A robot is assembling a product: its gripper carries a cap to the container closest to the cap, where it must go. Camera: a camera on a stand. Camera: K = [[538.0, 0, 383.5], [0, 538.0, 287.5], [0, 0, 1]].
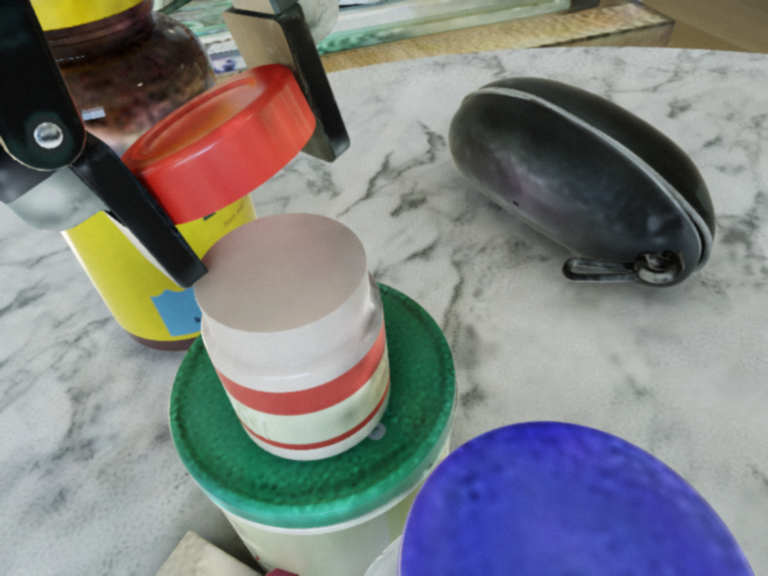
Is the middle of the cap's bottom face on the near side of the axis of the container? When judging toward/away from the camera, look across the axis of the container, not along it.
No
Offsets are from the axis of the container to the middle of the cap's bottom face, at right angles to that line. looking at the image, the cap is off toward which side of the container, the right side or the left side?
the left side
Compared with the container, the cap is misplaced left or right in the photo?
Left
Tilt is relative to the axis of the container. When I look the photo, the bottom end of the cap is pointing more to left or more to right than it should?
right
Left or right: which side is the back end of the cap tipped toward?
Left
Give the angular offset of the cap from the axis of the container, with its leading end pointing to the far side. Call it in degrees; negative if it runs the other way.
-13.2
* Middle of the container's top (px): [280, 265]
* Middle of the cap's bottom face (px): [234, 165]
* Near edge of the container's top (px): [299, 328]
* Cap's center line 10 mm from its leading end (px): [208, 127]
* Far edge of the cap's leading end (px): [233, 137]
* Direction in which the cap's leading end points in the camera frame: [0.42, 0.70, 0.57]
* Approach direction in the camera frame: [0.06, 0.70, 0.71]
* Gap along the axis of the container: 16 mm
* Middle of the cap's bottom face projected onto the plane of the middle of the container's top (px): [250, 218]
